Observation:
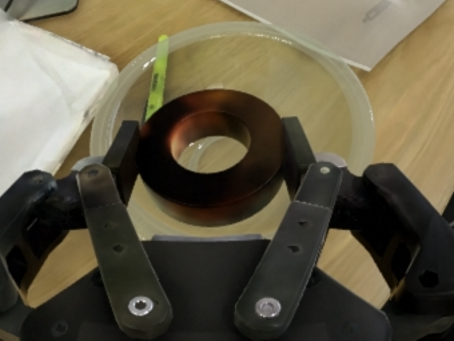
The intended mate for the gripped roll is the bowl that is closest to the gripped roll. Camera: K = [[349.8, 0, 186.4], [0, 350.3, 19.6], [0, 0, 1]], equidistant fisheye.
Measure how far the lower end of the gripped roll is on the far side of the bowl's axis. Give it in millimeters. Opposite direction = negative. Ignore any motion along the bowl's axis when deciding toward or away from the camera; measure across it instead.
-45.3

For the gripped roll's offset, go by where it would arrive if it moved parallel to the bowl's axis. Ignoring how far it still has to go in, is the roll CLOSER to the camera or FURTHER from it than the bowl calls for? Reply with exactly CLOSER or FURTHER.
CLOSER

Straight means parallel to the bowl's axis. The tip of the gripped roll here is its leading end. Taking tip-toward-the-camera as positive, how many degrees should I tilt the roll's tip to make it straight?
-9 degrees

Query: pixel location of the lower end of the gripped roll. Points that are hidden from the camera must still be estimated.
(214, 164)

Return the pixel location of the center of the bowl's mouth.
(232, 117)

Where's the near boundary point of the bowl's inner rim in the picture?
(253, 241)

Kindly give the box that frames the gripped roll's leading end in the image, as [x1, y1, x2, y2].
[144, 114, 286, 227]

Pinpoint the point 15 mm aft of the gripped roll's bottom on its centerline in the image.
(210, 145)

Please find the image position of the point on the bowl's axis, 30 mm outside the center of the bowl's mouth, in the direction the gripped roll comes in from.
(228, 86)

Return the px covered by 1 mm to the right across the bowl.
1.7
